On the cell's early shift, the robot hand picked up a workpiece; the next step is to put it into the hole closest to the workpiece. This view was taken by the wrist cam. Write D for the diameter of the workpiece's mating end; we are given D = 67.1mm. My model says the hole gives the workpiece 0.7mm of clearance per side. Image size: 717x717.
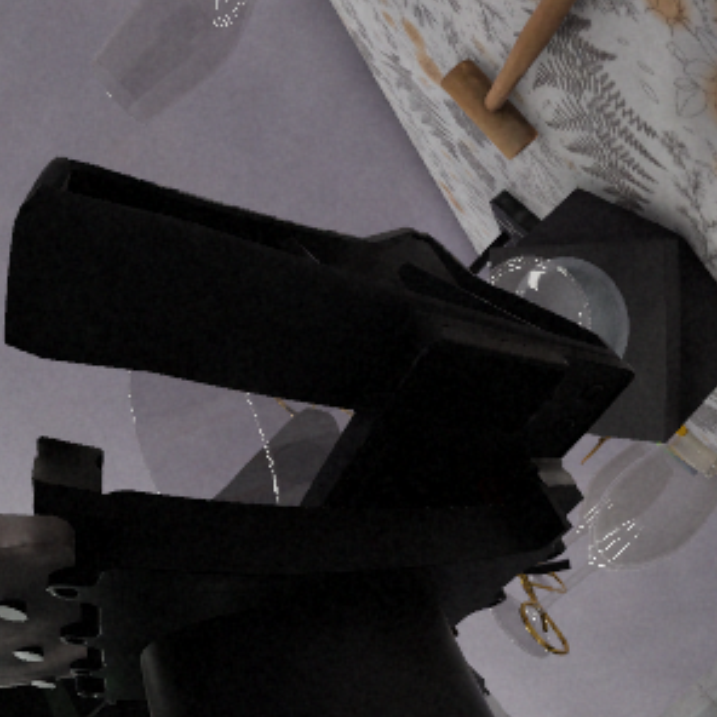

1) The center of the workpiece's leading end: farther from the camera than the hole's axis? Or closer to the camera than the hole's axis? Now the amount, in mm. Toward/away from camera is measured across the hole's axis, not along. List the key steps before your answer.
Leading end at [529, 319], hole at [565, 324]
Gap along the axis ≈ 41.9 mm
Pushed straight in, it lands at [566, 312]
Its miss has a component of 3.7 px closer to the camera
Scale that way ≈ 1.48 px/mm
Offset = 3.7 / 1.48 = 2.5 mm
So: closer, 2.5 mm
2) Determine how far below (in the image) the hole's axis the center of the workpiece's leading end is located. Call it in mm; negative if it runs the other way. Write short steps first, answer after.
Leading end at [529, 319], hole at [565, 324]
Gap along the axis ≈ 41.9 mm
Pushed straight in, it lands at [566, 312]
Its miss has a component of 11.8 px up in the image
Scale that way ≈ 1.68 px/mm
Offset = 11.8 / 1.68 = 7.0 mm
So: -7.0
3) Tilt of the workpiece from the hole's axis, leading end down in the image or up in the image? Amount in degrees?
up, 4°
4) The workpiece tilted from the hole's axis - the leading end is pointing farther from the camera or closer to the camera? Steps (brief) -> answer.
Leading end at [529, 319]
50 mm back along its center line: [487, 336]
If it were straight, that would be at [471, 331]
The difference has a component of 13.2 px closer to the camera
At about 1.78 px/mm, that's 13.2 / 1.78 = 7.4 mm
Its rear end leans asin(7.4 / 50) = 9° that way, so its leading end points farther from the camera
So: farther
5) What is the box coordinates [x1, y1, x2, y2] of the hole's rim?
[517, 267, 618, 381]
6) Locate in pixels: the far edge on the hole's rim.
[518, 334]
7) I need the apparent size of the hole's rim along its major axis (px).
114 px
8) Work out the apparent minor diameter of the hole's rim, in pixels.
100 px
